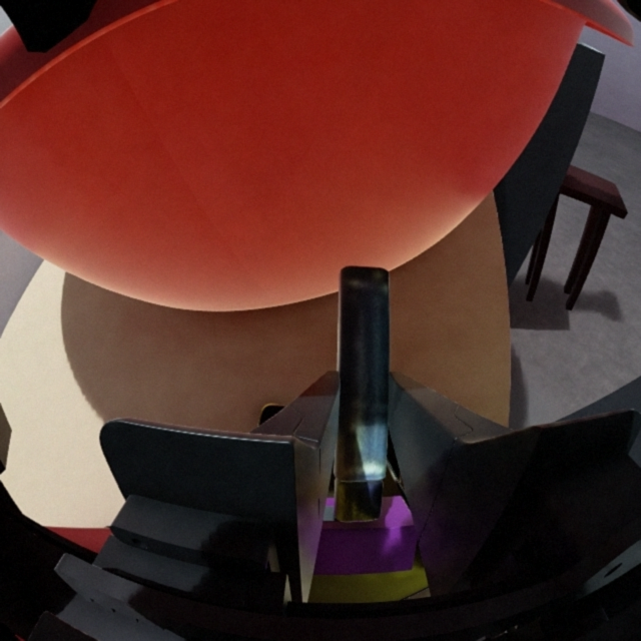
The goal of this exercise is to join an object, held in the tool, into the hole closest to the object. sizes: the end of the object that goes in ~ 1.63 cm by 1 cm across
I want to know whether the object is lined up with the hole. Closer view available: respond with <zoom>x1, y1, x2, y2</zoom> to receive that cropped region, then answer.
<zoom>220, 310, 500, 590</zoom>
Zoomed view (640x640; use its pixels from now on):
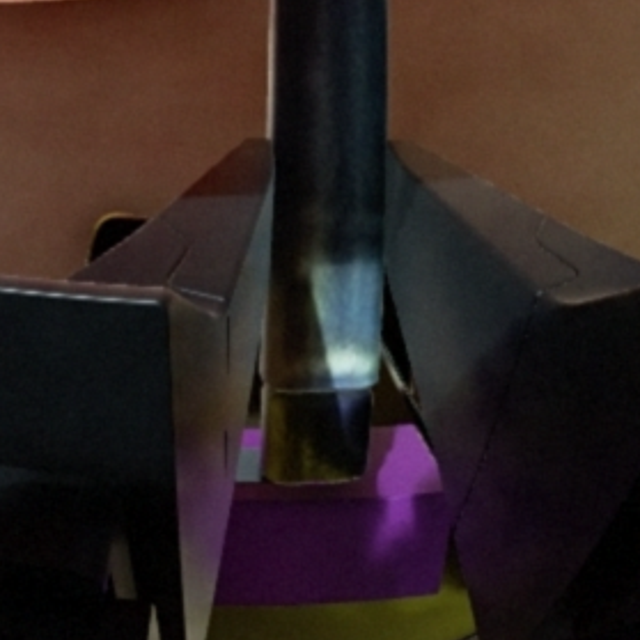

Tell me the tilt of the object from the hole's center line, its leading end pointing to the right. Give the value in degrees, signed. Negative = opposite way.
0

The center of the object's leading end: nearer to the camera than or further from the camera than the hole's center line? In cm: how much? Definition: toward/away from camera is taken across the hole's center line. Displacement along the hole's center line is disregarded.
0.99 cm nearer

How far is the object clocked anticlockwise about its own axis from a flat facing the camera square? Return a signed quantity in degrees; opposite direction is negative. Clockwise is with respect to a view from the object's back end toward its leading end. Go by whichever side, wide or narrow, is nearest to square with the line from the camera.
11

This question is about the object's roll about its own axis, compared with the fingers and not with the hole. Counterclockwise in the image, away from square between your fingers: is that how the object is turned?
Yes

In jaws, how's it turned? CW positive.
-5°

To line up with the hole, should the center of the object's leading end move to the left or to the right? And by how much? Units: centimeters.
0.70 cm left

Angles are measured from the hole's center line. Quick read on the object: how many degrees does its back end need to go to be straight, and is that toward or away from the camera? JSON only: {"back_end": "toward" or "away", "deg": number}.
{"back_end": "toward", "deg": 3}

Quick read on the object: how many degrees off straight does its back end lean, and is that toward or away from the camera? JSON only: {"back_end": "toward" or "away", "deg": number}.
{"back_end": "away", "deg": 3}
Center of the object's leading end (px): (312, 473)
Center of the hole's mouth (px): (270, 465)
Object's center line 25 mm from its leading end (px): (320, 327)
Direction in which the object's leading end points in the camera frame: [-0.03, 0.99, -0.16]
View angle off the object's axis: 64°
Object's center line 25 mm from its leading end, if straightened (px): (321, 329)
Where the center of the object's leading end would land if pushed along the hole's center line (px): (311, 494)
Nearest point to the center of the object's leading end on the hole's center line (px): (271, 445)
